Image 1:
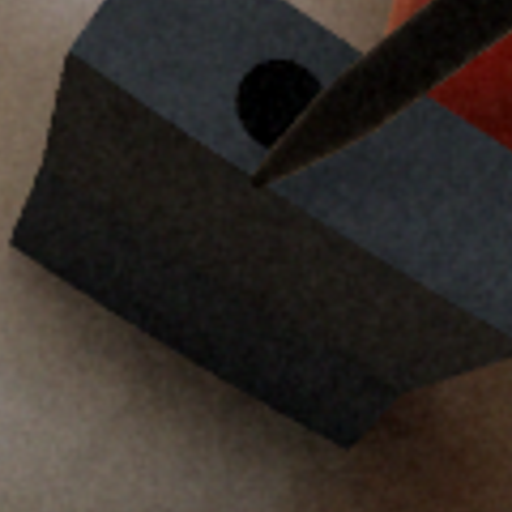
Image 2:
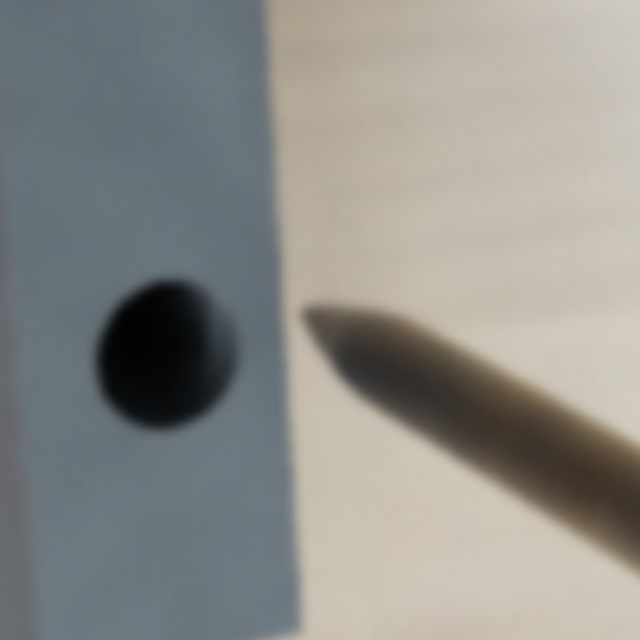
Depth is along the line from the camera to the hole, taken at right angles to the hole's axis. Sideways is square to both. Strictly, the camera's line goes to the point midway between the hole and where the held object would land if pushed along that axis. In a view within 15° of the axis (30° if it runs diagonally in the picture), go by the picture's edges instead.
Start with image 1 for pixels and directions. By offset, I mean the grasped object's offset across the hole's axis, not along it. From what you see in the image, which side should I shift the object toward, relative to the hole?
The right

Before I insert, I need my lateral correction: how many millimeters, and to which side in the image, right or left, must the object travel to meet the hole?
2.0 mm, right

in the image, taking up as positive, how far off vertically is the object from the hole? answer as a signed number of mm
-9.7 mm

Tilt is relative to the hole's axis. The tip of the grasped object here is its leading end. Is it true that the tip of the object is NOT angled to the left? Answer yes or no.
no

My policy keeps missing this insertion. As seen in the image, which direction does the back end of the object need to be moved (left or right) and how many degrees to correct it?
Left, 12 degrees

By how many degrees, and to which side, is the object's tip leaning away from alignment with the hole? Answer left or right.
12 degrees, left

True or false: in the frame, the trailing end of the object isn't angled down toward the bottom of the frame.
True

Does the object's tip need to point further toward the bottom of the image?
No

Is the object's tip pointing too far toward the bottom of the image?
Yes
